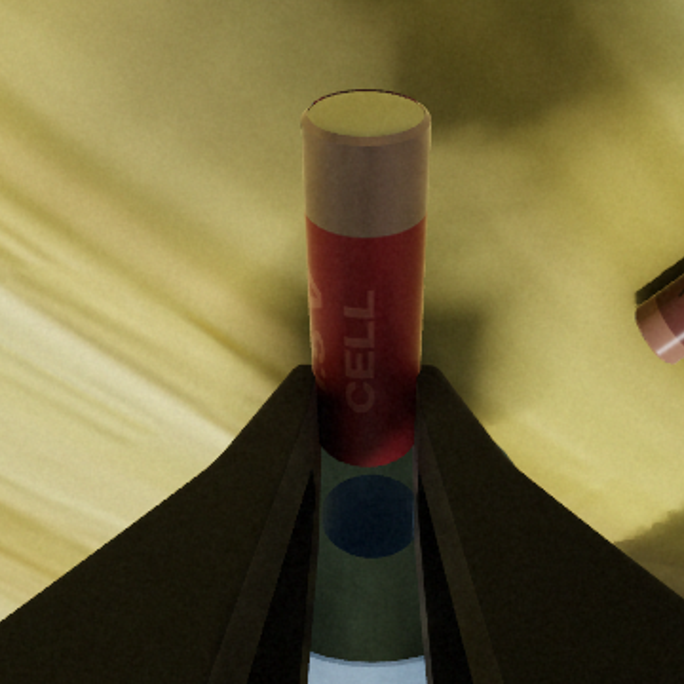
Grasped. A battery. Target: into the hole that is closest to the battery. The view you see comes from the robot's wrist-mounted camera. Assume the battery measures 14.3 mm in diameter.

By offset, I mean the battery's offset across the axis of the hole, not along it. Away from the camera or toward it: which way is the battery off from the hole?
toward
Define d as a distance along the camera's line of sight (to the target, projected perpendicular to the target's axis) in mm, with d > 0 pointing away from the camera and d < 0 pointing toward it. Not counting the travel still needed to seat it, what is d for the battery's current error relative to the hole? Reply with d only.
-2.1
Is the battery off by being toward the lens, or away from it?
Toward the lens, 2.1 mm.
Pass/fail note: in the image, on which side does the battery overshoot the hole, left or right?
Left
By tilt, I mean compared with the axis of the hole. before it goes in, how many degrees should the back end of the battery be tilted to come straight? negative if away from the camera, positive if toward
+6°
